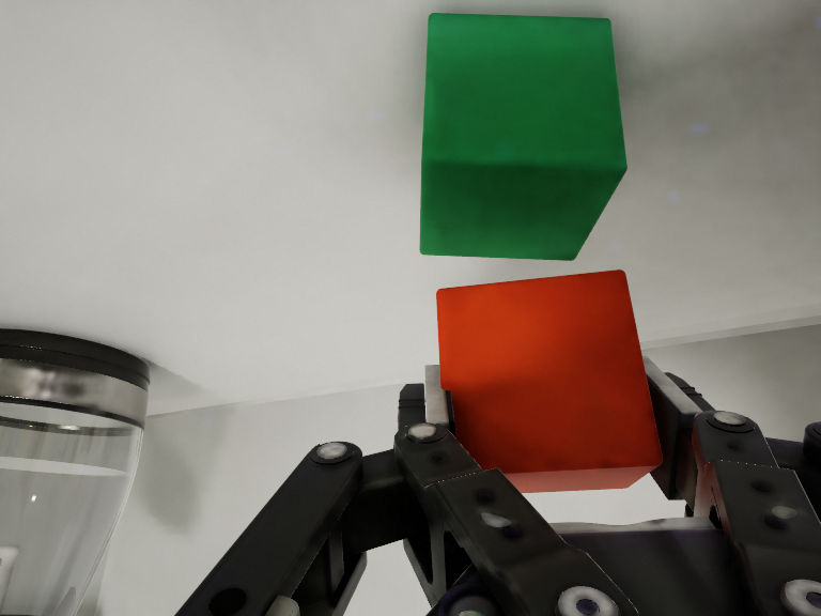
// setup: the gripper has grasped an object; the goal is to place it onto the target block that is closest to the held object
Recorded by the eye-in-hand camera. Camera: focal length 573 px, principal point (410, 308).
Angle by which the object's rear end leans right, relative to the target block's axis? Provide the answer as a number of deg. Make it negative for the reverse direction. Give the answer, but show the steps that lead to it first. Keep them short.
Leading end at (527, 313)
30 mm back along its center line: (539, 411)
If it were straight, that would be at (531, 412)
The difference has a component of 8.6 px right
At about 3.62 px/mm, that's 8.6 / 3.62 = 2.4 mm
Its rear end leans asin(2.4 / 30) = 5° that way, so its leading end points left
So: 5

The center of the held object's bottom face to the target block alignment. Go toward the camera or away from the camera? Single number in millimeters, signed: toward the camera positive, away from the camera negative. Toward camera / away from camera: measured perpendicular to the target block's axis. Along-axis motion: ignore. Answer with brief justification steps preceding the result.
Leading end at (527, 313), target block at (508, 219)
Gap along the axis ≈ 18.7 mm
Pushed straight on, it lands at (526, 257)
Its miss has a component of 38.9 px away from the camera
Scale that way ≈ 1.62 px/mm
Offset = 38.9 / 1.62 = 24.0 mm
So: 24.0

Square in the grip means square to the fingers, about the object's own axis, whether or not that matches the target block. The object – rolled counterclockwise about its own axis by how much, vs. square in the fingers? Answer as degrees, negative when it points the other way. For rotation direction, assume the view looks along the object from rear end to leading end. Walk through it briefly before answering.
Across its leading end, its midline runs from (446, 321) to (612, 305)
Square in the fingers, that would run from (446, 316) to (610, 309)
So it's rolled about 8° counterclockwise
So: 8

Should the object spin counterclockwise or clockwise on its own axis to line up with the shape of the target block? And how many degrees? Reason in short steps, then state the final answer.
Across its leading end, its midline runs from (446, 321) to (612, 305)
Matched to the target block, that would run from (446, 315) to (609, 311)
So it's rolled about 11° counterclockwise
So: clockwise, 11°

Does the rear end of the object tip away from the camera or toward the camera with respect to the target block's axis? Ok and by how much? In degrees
toward, 1°

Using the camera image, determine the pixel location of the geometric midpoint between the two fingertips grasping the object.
(531, 389)

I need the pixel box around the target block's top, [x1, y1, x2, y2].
[418, 162, 630, 262]

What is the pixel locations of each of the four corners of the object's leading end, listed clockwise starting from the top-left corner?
(434, 287), (625, 266), (603, 334), (455, 347)

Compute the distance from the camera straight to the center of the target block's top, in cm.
16.4 cm

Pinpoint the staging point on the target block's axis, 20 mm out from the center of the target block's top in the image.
(510, 285)
